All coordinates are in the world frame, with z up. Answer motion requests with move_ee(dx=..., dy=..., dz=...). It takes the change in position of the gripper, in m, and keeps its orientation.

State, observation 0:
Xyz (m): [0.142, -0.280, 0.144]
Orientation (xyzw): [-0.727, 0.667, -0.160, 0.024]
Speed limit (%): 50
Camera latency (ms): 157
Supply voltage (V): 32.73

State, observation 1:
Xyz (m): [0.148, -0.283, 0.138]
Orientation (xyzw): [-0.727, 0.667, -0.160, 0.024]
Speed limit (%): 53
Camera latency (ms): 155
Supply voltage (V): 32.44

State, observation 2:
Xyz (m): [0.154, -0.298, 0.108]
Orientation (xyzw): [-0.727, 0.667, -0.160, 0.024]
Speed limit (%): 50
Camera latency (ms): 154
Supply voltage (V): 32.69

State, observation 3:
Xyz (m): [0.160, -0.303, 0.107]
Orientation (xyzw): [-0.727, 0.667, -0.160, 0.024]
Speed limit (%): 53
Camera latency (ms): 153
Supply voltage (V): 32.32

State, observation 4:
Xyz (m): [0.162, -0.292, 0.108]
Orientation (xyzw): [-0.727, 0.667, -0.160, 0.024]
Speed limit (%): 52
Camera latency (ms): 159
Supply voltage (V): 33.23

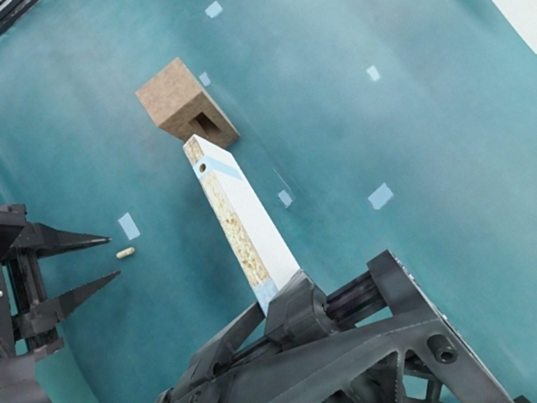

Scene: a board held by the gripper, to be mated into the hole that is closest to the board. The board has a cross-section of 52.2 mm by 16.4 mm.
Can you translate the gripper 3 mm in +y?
move_ee(dx=0.000, dy=0.003, dz=0.000)
